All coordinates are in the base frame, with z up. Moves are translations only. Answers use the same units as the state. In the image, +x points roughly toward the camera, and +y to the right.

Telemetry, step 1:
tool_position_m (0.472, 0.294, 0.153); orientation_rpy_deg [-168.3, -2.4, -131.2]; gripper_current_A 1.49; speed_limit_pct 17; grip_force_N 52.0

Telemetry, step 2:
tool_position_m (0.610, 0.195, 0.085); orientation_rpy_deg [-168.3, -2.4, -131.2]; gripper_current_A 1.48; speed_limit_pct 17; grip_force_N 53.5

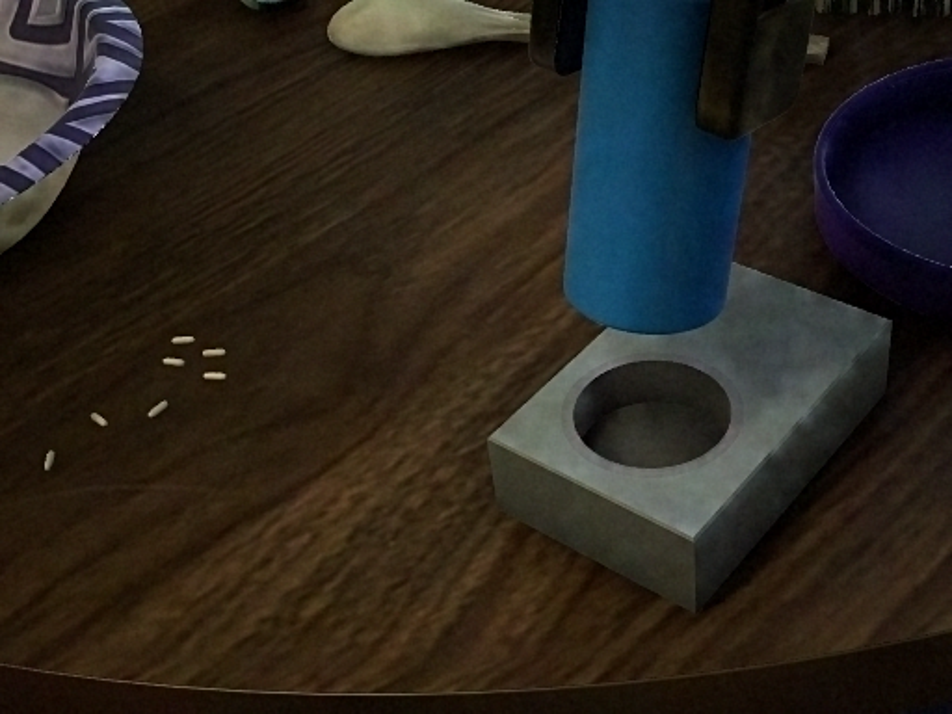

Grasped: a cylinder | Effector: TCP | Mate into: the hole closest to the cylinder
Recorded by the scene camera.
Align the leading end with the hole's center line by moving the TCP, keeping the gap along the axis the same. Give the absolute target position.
(0.613, 0.195, 0.085)
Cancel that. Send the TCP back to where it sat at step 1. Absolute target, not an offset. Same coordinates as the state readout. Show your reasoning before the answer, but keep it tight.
Now at (0.610, 0.195, 0.085)
Move by (-0.138, 0.099, 0.068)
x: 0.610 - 0.138 = 0.472
y: 0.195 + 0.099 = 0.294
z: 0.085 + 0.068 = 0.153
=> (0.472, 0.294, 0.153)
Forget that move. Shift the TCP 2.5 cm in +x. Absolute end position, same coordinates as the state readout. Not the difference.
(0.635, 0.195, 0.085)
